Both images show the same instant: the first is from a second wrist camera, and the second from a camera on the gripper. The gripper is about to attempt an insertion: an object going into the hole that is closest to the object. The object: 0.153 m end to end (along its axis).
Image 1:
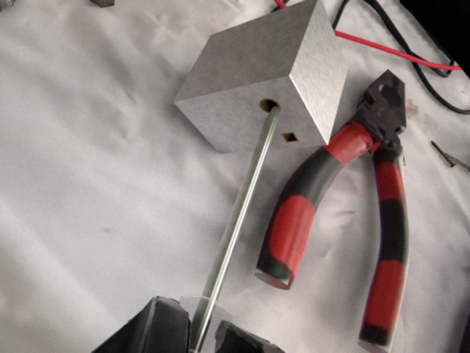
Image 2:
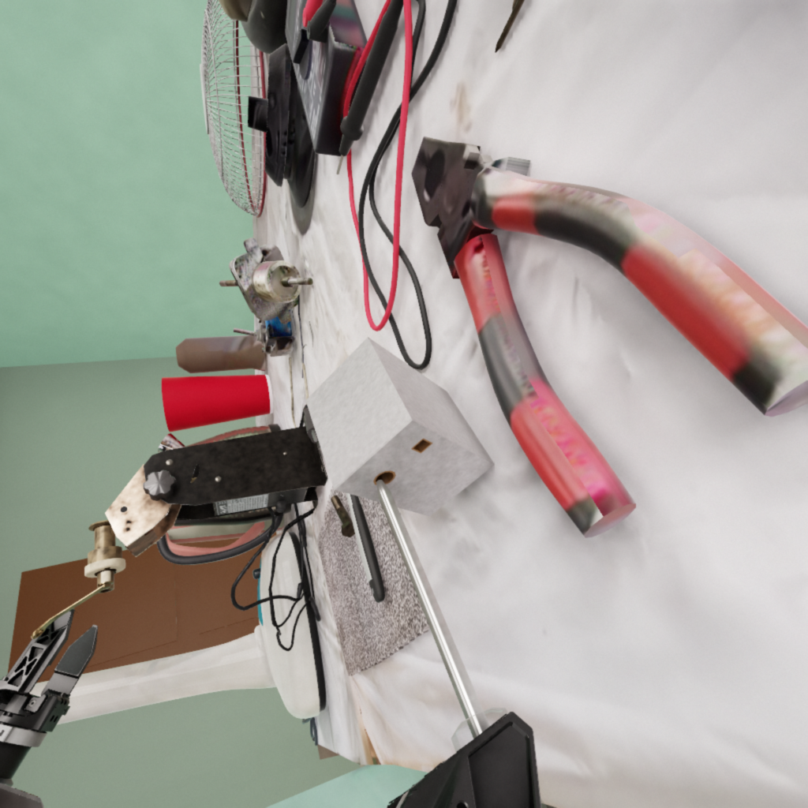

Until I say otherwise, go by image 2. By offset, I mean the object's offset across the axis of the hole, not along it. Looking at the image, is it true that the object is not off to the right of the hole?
Yes
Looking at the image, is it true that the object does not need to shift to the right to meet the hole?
No
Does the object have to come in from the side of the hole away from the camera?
No
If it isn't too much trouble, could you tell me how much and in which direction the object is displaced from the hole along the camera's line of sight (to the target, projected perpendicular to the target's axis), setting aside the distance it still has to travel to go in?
3.1 mm toward the camera
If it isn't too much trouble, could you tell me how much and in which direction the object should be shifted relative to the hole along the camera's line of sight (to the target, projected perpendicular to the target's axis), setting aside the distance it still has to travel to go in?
3.1 mm away from the camera
